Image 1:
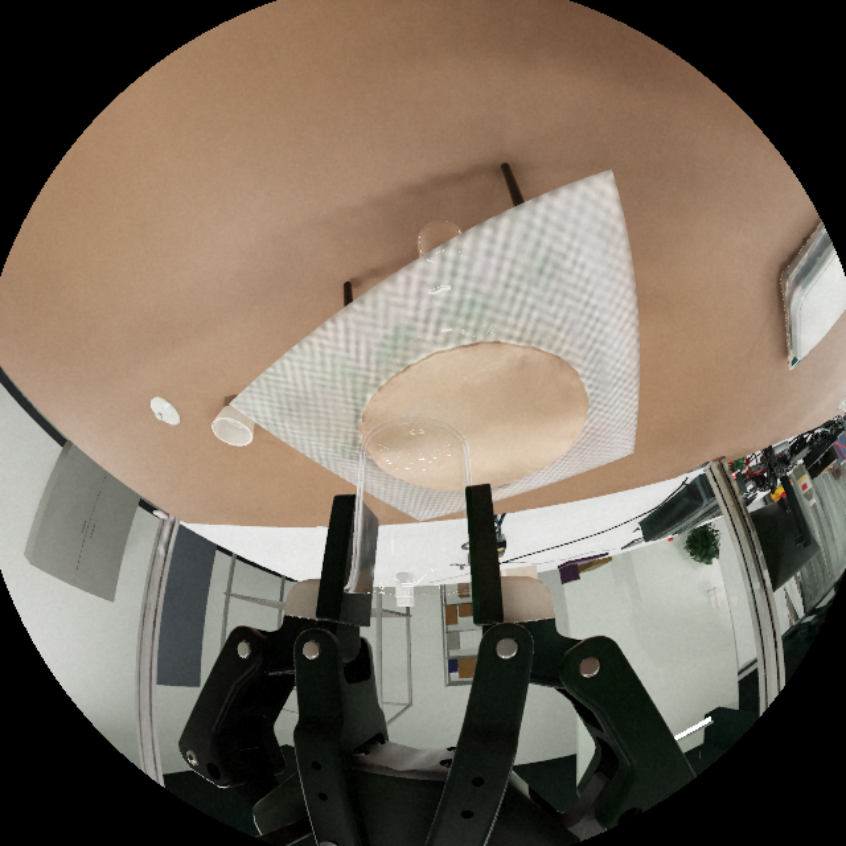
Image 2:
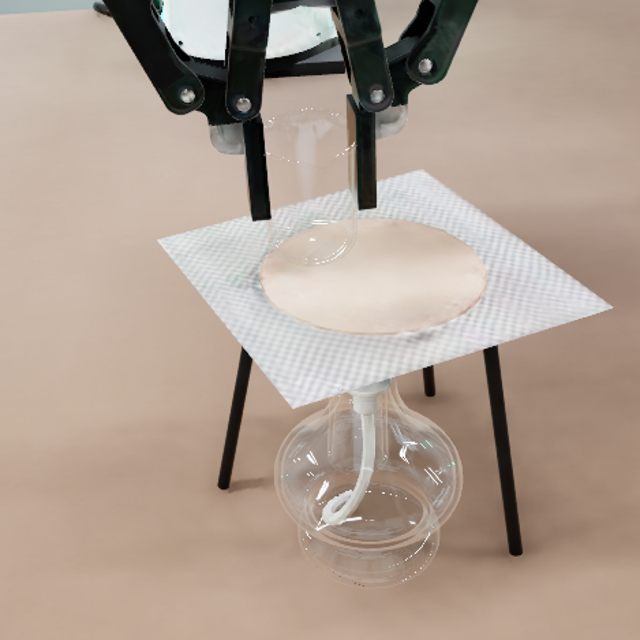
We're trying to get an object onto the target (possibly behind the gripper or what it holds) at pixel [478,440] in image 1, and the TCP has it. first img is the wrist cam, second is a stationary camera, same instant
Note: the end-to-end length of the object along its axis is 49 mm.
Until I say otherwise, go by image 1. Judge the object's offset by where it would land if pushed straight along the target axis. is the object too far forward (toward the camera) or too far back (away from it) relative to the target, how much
too far forward, 11 mm
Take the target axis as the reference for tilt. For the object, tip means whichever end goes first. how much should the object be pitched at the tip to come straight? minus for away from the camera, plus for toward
-6°
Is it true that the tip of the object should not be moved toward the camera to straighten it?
Yes
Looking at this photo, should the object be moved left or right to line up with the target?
It should be moved right.
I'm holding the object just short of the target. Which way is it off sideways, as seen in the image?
Left.
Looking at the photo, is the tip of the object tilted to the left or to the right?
To the right.
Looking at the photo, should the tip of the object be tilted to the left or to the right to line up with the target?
To the left.
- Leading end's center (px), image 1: (414, 438)
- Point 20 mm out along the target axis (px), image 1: (486, 490)
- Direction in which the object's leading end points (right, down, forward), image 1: [-0.01, -0.84, 0.54]
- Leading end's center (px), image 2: (312, 245)
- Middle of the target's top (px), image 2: (371, 268)
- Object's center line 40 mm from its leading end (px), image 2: (308, 156)
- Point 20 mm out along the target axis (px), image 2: (372, 221)
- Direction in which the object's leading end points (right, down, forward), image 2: [0.09, 0.80, 0.60]
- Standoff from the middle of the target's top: 4 mm
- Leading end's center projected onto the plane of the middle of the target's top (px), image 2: (313, 255)
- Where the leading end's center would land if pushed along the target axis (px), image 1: (414, 427)
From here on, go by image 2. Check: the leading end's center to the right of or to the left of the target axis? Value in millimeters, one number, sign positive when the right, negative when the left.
-22
